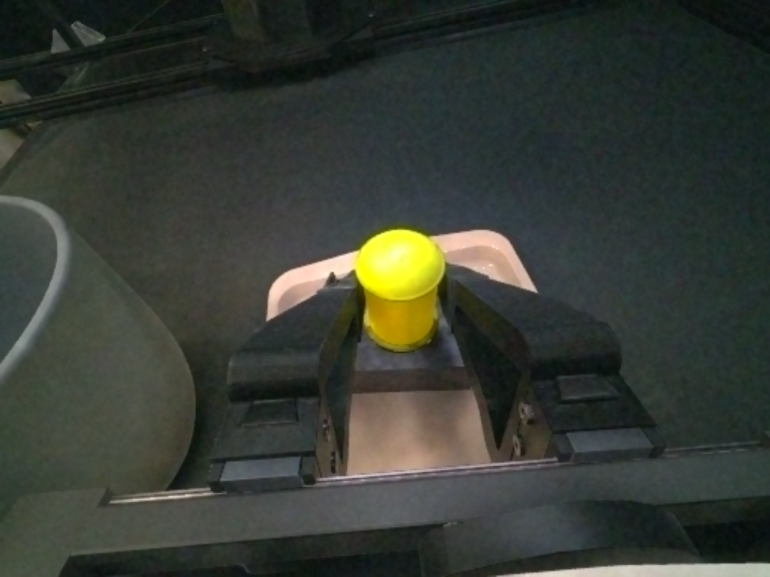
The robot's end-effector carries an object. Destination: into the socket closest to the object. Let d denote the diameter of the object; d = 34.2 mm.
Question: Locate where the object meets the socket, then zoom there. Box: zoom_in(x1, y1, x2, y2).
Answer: zoom_in(300, 210, 480, 390)
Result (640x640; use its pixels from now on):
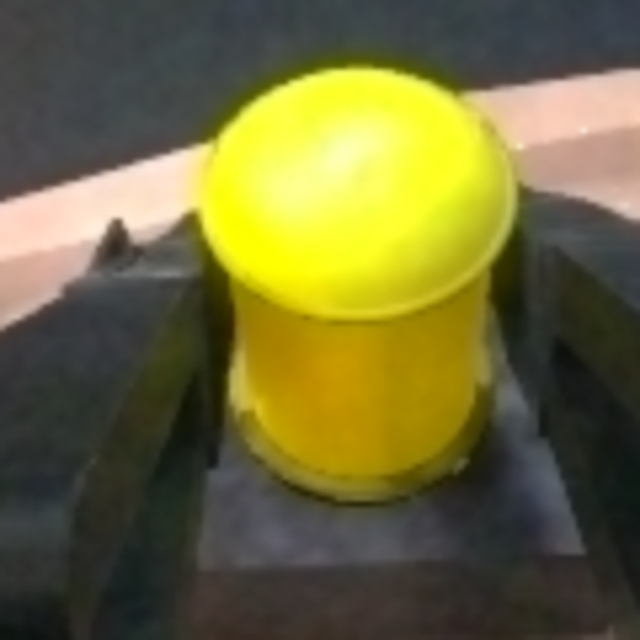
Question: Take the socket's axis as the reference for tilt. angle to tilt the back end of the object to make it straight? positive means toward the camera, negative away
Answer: -2°
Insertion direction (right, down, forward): [0.13, 0.58, 0.80]
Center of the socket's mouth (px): [364, 386]
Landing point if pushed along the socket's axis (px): [365, 399]
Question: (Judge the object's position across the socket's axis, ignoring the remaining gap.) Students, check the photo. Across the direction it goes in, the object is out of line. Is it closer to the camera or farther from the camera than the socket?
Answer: Closer
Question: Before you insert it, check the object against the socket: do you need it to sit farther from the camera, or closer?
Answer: Farther
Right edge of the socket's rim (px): [493, 364]
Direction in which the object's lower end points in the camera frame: [0.05, 0.57, 0.82]
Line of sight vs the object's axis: 30 degrees
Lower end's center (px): [362, 382]
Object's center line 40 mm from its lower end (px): [357, 192]
